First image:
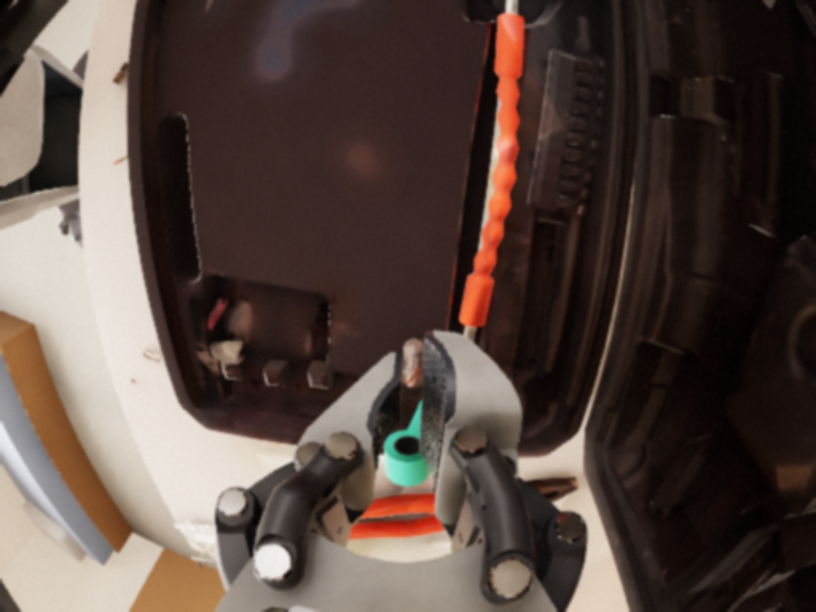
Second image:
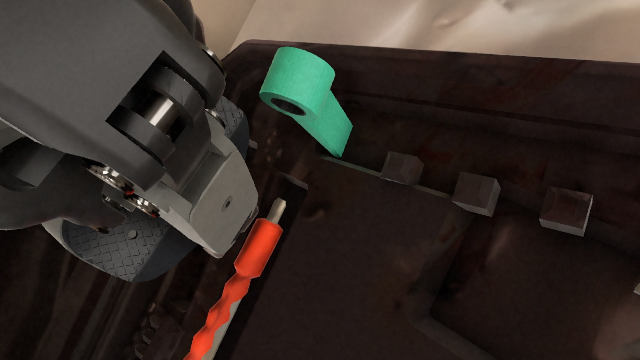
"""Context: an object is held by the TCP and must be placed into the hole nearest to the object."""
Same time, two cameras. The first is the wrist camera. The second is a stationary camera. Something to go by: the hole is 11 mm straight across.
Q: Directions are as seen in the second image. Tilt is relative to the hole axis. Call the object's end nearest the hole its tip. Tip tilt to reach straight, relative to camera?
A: 14.0° toward the camera.

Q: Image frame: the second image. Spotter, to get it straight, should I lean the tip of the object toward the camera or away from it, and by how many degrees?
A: Toward the camera, 14.0°

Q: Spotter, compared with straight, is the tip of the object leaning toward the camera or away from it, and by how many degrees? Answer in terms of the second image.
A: Away from the camera, 14.0°

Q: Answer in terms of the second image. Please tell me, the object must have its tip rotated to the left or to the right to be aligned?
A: To the left.

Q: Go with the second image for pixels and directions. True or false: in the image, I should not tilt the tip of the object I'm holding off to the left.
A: False

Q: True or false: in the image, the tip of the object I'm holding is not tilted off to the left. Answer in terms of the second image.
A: True

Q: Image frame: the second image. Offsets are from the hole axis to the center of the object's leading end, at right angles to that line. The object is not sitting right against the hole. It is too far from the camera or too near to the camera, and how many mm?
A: Too far from the camera, by 2.6 mm.
